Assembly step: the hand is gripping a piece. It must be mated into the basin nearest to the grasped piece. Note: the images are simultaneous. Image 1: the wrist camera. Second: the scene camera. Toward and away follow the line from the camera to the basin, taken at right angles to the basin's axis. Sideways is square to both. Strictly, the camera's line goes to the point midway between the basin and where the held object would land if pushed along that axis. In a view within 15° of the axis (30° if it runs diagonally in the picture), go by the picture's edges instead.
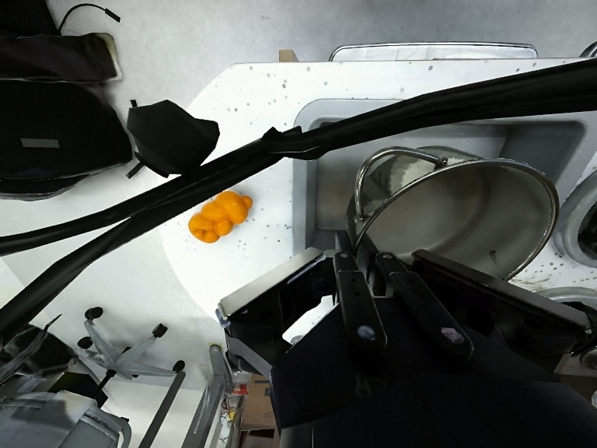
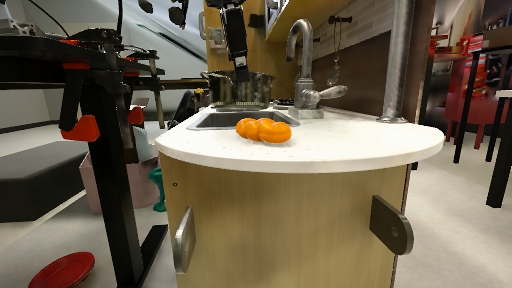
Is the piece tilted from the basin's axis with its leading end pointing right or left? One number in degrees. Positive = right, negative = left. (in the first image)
-1
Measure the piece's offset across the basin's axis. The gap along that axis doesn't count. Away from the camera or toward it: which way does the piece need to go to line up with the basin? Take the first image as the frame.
away
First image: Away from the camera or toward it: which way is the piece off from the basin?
toward
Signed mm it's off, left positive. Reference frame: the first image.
8.2 mm
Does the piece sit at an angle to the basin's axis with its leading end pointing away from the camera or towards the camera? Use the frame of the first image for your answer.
Towards
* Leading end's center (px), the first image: (408, 208)
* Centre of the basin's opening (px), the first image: (418, 207)
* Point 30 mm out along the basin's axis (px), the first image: (431, 221)
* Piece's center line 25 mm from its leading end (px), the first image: (421, 223)
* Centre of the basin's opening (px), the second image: (243, 117)
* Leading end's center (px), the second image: (239, 108)
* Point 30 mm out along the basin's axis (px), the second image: (242, 102)
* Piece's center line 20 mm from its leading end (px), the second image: (240, 98)
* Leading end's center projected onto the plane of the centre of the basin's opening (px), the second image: (240, 118)
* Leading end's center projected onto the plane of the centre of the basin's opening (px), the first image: (401, 200)
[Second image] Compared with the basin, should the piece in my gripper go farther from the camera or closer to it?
It should go farther from the camera.
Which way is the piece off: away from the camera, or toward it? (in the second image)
toward
